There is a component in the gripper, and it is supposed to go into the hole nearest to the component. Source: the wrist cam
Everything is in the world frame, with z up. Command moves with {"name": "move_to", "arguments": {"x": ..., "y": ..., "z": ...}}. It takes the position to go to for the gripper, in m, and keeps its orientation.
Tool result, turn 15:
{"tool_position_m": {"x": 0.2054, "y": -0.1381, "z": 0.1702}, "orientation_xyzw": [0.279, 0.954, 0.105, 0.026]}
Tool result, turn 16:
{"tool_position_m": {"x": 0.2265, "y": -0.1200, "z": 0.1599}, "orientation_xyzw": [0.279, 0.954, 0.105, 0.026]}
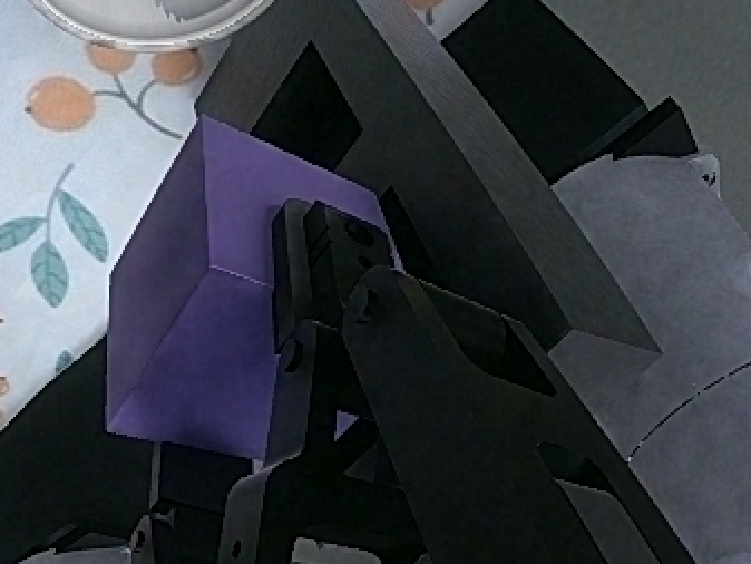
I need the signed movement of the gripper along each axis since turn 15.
{"x": 0.0211, "y": 0.0181, "z": -0.0103}
